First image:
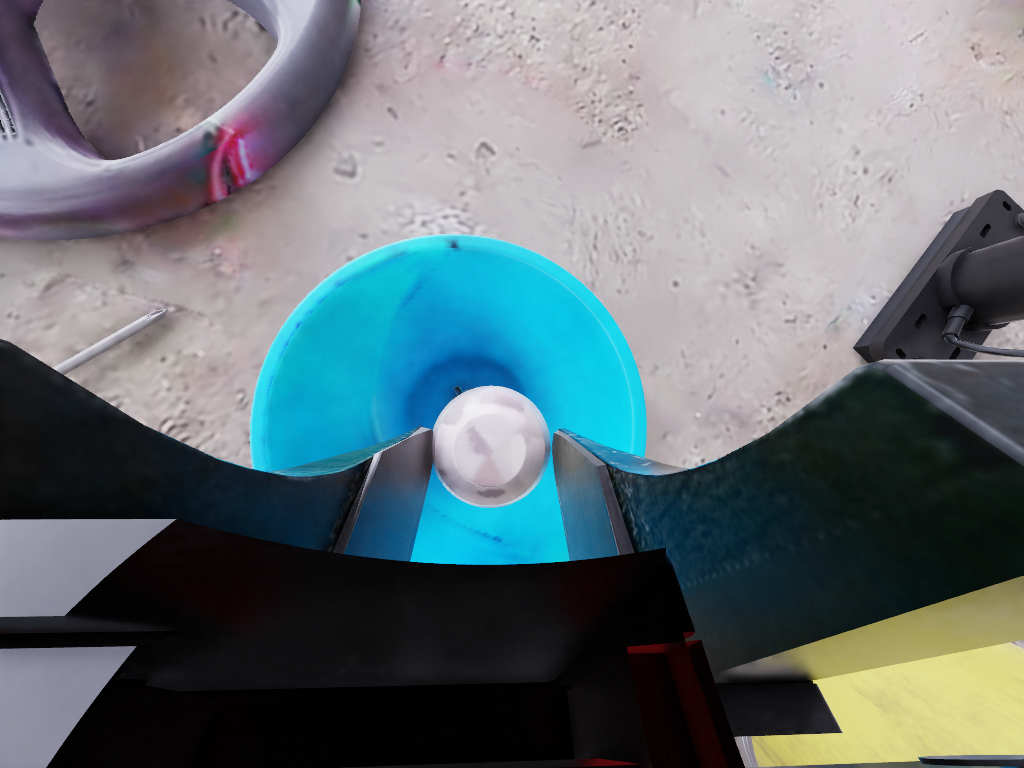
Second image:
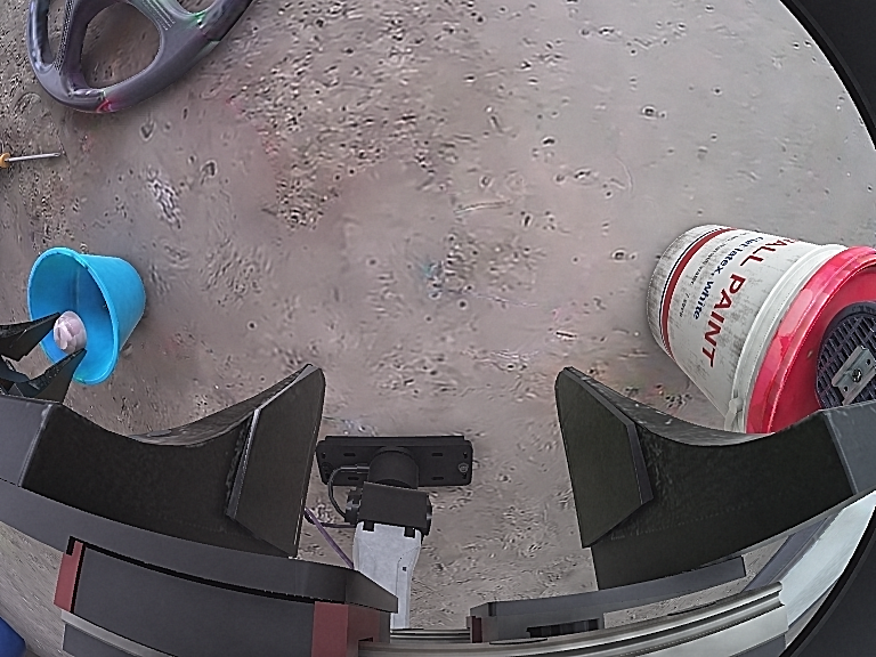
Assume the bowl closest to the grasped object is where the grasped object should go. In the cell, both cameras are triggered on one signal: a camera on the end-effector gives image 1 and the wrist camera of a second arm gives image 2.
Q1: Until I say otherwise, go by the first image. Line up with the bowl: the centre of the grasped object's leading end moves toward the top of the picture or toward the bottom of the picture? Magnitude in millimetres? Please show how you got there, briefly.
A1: Leading end at (491, 445), bowl at (462, 421)
Gap along the axis ≈ 12.9 mm
Pushed straight in, it lands at (489, 442)
Its miss has a component of 21.2 px toward the bottom of the picture
Scale that way ≈ 2.16 px/mm
Offset = 21.2 / 2.16 = 9.8 mm
So: 9.8 mm up
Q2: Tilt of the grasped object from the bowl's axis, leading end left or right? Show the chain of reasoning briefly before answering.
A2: Leading end at (491, 445)
20 mm back along its center line: (489, 449)
If it were straight, that would be at (493, 451)
The difference has a component of 3.6 px left
At about 2.74 px/mm, that's 3.6 / 2.74 = 1.3 mm
Its tail end leans asin(1.3 / 20) = 4° that way, so its leading end points right
So: right
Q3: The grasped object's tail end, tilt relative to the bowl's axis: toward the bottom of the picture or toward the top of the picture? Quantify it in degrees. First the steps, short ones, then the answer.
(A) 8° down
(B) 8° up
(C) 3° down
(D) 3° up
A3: Leading end at (491, 445)
20 mm back along its center line: (489, 449)
If it were straight, that would be at (493, 451)
The difference has a component of 2.4 px toward the top of the picture
At about 2.77 px/mm, that's 2.4 / 2.77 = 0.9 mm
Its tail end leans asin(0.9 / 20) = 3° that way, so its leading end points toward the bottom of the picture
So: D
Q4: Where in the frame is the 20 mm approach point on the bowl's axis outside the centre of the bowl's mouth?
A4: (460, 423)
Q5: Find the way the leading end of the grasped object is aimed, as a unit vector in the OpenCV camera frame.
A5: [-0.04, 0.12, 0.99]
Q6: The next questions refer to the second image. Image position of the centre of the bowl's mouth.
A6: (76, 315)
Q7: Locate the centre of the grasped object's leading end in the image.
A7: (73, 332)
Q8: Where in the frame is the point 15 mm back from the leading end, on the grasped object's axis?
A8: (64, 336)
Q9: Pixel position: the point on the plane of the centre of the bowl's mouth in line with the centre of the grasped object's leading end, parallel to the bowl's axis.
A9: (80, 328)
